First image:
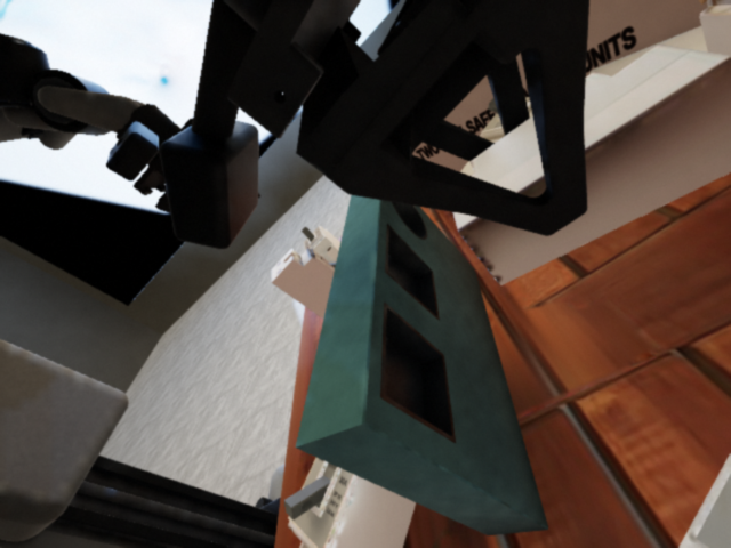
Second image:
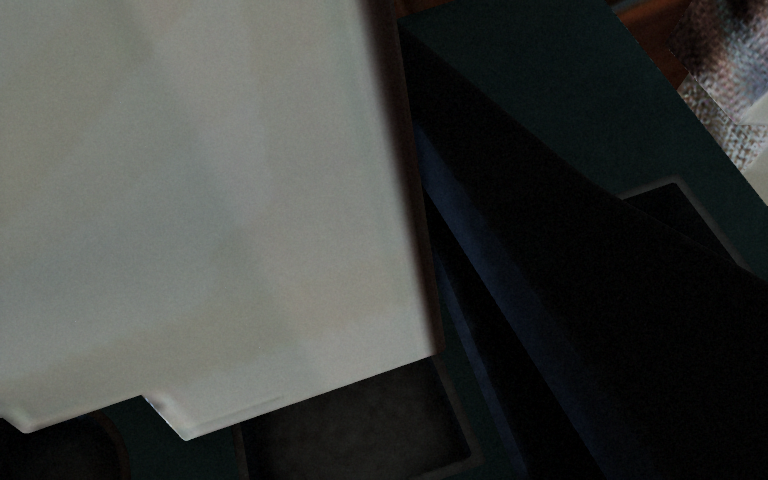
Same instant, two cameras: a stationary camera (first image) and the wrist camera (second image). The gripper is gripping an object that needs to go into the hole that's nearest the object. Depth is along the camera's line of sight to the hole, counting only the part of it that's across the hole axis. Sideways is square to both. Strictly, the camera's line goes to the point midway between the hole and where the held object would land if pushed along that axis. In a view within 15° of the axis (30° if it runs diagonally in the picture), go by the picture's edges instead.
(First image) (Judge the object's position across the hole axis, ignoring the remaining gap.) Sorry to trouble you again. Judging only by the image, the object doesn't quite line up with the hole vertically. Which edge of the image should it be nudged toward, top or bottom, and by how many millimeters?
Top, 1 mm
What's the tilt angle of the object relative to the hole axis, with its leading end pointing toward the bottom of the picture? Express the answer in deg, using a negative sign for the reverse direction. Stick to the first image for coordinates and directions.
0
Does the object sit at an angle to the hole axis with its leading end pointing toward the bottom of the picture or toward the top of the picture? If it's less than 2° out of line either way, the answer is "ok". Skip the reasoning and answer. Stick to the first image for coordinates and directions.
ok
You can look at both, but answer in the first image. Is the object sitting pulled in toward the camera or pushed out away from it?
Pushed out away from the camera, 1 mm.
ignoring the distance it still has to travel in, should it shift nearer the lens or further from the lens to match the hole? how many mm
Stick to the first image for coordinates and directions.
nearer the lens, 1 mm
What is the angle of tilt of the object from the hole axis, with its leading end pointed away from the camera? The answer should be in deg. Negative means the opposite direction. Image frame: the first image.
0
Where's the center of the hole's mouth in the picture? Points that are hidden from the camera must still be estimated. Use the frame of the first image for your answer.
[412, 270]
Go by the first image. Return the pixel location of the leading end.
[471, 238]
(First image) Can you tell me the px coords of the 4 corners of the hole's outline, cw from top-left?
[389, 227], [431, 270], [437, 317], [387, 272]
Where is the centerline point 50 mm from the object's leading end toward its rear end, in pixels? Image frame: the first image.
[598, 164]
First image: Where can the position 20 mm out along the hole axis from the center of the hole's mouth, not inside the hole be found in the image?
[449, 249]
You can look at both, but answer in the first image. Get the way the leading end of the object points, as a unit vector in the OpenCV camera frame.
[-0.74, 0.47, 0.48]
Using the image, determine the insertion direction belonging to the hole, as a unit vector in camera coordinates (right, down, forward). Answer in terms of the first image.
[-0.74, 0.48, 0.48]
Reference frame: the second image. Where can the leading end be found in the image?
[287, 288]
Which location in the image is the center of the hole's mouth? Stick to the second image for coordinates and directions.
[336, 392]
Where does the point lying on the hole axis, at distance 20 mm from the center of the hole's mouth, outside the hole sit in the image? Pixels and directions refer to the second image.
[310, 335]
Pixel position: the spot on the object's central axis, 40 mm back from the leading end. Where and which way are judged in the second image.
[185, 63]
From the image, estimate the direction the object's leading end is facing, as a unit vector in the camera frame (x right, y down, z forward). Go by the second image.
[0.14, 0.57, 0.81]
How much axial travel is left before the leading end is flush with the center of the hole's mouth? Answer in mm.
30 mm
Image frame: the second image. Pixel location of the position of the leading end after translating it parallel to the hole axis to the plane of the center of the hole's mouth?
[331, 384]
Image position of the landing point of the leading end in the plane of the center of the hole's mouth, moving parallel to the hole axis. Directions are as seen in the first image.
[414, 272]
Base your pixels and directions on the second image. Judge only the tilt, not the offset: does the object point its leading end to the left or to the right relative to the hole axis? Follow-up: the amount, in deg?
0°
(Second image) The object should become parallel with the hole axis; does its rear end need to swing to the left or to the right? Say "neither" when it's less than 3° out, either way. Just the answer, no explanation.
neither
